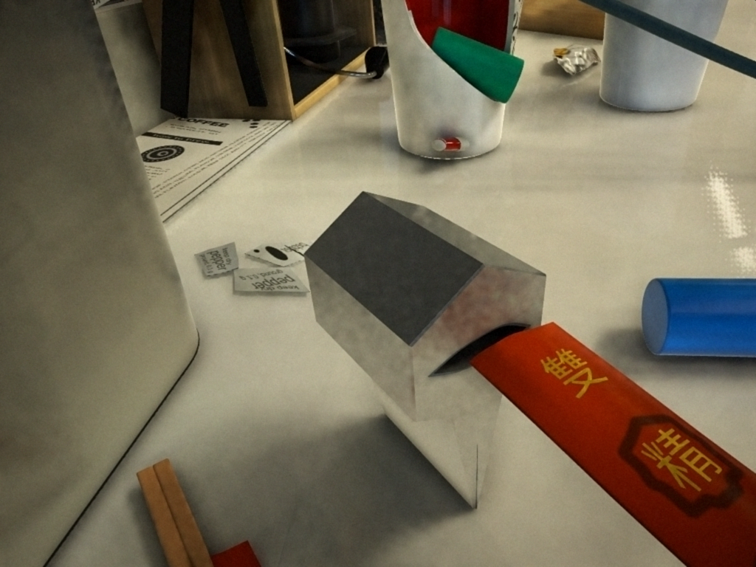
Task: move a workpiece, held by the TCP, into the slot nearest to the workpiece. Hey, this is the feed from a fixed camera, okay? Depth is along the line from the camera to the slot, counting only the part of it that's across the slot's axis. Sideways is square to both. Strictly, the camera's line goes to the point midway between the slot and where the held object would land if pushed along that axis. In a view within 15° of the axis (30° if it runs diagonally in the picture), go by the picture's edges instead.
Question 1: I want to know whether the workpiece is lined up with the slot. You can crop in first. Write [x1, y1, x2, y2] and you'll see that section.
[286, 97, 756, 567]
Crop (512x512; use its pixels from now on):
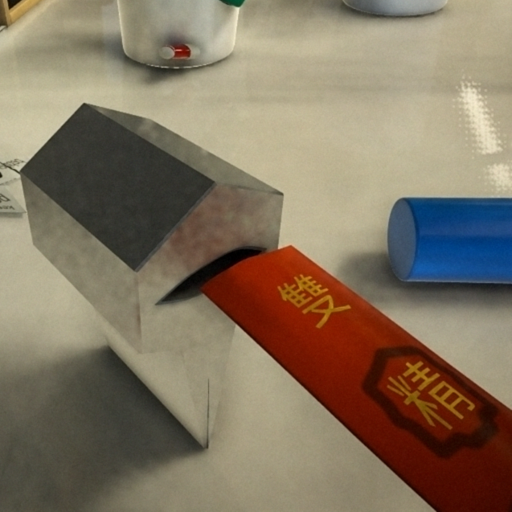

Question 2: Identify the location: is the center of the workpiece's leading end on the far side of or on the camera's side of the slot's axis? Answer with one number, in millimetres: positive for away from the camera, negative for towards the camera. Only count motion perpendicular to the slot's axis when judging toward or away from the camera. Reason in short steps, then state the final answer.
Leading end at [245, 264], slot at [214, 273]
Gap along the axis ≈ 2.3 mm
Pushed straight in, it lands at [237, 258]
Its miss has a component of 10.0 px away from the camera
Scale that way ≈ 2.48 px/mm
Offset = 10.0 / 2.48 = 4.0 mm
Answer: 4.0

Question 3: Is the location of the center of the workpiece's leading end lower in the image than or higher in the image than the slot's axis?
Higher

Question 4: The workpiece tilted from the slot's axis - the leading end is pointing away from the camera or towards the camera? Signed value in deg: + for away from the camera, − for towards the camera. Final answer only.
-4

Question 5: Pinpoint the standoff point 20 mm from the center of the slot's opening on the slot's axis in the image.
[284, 327]

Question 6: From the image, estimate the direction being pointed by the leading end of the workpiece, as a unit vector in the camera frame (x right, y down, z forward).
[-0.55, -0.53, 0.65]

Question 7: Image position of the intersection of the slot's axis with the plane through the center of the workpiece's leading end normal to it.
[221, 279]
